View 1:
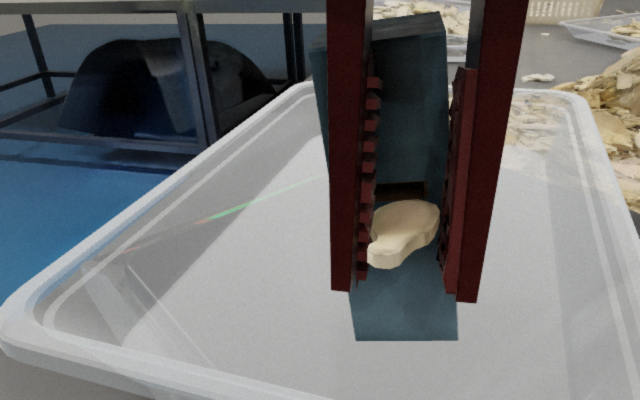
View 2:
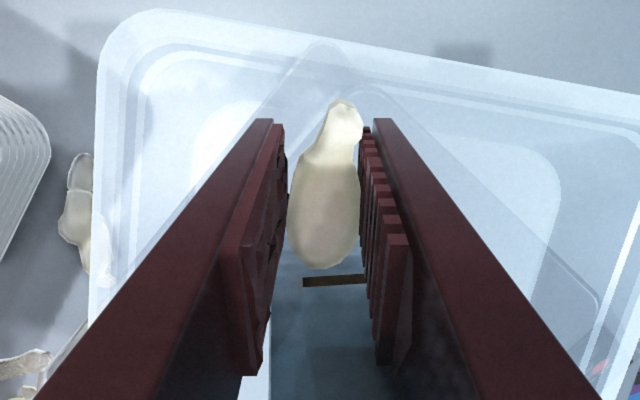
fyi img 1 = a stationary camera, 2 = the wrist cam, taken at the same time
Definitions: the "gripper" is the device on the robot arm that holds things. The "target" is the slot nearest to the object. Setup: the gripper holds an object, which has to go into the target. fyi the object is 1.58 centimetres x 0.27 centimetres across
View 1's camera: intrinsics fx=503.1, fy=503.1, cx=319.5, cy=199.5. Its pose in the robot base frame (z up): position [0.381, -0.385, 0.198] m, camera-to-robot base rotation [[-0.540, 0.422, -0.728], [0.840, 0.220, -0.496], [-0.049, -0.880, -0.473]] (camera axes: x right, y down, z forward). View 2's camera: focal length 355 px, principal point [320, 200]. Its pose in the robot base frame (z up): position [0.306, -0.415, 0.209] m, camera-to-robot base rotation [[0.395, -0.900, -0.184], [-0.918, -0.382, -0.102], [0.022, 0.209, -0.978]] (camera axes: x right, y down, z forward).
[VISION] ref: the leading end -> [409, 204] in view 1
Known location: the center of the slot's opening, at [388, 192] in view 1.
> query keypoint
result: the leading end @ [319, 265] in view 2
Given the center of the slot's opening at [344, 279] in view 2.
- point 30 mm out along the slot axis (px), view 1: [382, 261]
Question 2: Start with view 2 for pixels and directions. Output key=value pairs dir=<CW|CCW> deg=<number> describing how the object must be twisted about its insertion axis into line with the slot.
dir=CW deg=1.9
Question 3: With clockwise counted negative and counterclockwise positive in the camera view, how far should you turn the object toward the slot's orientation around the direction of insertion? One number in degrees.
-1.9°
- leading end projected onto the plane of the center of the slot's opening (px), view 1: [409, 200]
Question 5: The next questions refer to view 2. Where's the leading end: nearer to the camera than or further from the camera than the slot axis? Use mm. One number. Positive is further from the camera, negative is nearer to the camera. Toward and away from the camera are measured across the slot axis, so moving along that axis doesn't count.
+1.8
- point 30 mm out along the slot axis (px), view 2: [345, 135]
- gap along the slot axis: 2.3 mm
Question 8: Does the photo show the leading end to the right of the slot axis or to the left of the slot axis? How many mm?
5.3 mm left
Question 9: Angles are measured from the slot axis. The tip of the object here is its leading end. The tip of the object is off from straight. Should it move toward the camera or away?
toward
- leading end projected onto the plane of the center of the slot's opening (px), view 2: [319, 275]
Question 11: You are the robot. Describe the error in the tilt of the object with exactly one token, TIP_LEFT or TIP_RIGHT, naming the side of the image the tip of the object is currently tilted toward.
TIP_LEFT
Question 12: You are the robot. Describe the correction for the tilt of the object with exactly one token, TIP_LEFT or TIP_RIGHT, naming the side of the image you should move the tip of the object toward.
TIP_RIGHT
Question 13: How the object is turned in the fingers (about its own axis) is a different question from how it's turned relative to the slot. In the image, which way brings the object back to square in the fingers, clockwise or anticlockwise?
clockwise
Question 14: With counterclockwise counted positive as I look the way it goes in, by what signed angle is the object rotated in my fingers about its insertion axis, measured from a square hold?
9.7°
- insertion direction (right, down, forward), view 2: [0.01, 0.98, 0.21]
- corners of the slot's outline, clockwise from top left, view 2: [301, 277], [382, 272], [389, 281], [303, 287]
